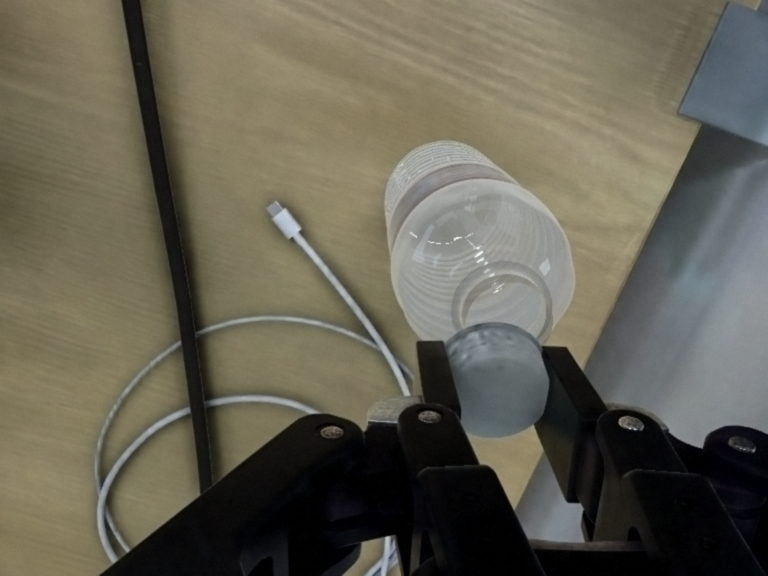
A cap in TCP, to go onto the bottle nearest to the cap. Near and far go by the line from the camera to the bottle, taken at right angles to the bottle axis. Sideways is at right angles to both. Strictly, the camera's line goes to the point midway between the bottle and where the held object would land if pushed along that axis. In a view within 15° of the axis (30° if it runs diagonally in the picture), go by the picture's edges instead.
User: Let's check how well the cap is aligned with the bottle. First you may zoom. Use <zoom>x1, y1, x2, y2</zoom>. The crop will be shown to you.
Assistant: <zoom>360, 190, 610, 440</zoom>
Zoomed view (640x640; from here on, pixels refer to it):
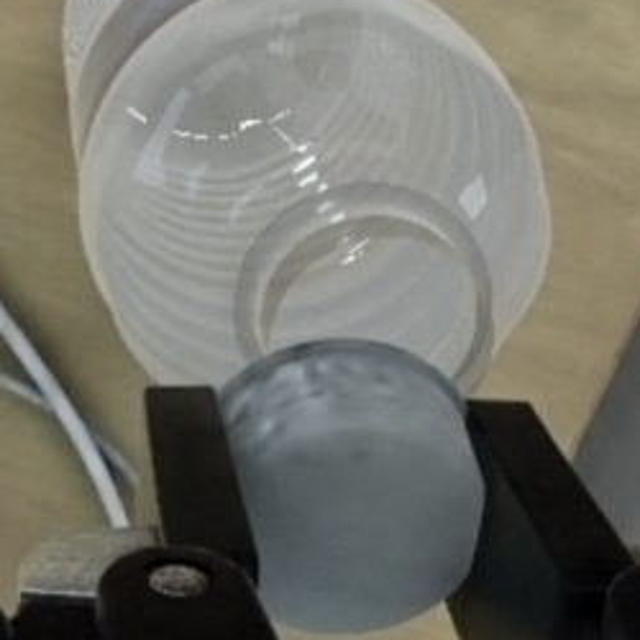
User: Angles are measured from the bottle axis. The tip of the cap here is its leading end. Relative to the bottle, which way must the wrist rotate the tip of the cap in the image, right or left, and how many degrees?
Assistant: Left, 4.8 degrees
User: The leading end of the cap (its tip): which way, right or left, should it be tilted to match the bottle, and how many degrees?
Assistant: Left, 4.8°
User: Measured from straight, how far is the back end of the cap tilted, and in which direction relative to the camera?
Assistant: 8.9°, away from the camera
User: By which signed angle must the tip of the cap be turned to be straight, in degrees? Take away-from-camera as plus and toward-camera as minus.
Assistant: +8.9°
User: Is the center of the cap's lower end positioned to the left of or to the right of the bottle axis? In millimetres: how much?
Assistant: Left, 10 mm
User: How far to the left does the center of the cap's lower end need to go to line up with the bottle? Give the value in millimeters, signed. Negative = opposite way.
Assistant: -10
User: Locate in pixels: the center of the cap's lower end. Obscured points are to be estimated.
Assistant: [331, 458]
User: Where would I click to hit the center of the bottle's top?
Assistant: [368, 319]
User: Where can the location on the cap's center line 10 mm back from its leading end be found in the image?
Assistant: [346, 520]
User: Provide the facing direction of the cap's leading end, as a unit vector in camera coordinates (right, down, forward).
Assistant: [-0.01, -0.49, 0.87]
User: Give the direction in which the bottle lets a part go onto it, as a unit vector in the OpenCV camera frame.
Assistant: [-0.02, -0.32, 0.95]
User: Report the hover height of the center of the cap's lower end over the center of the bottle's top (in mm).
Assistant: 29 mm
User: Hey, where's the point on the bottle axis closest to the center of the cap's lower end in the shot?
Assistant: [423, 423]
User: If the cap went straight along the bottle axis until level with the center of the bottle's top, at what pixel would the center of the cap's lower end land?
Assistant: [288, 349]
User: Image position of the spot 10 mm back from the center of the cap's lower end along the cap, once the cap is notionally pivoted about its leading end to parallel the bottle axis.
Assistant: [349, 505]
